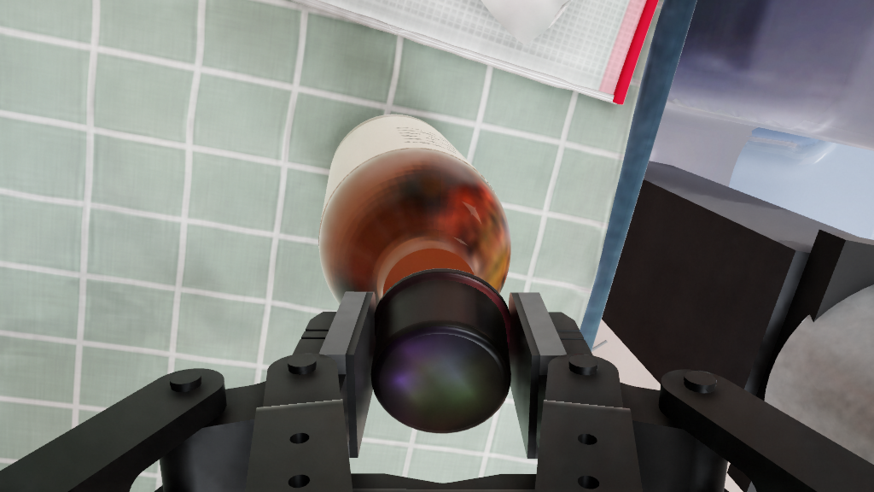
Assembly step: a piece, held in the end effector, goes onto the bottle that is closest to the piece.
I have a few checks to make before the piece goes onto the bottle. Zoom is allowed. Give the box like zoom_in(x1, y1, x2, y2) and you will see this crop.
zoom_in(360, 210, 570, 420)
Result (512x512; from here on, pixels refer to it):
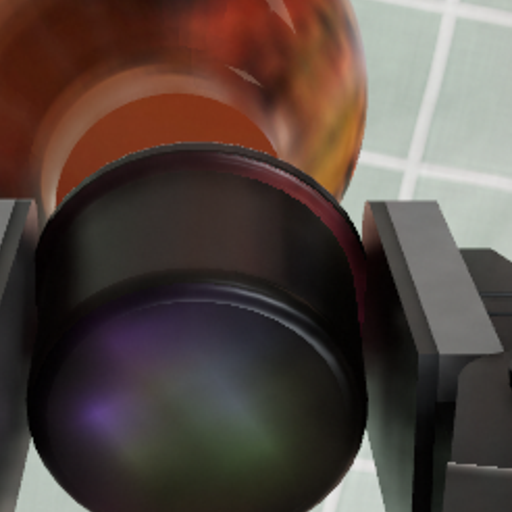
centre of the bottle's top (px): [172, 204]
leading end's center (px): [200, 286]
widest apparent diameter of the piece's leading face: 337 px
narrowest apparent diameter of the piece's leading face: 278 px
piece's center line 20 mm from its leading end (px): [196, 417]
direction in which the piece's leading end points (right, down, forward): [0.03, -0.47, 0.88]
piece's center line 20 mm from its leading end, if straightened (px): [230, 380]
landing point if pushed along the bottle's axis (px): [175, 205]

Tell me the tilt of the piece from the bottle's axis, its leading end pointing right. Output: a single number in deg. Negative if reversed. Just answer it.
11

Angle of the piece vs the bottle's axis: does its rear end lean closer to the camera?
no

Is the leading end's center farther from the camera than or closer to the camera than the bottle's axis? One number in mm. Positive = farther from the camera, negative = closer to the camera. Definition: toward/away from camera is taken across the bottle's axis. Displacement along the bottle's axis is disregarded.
0.2
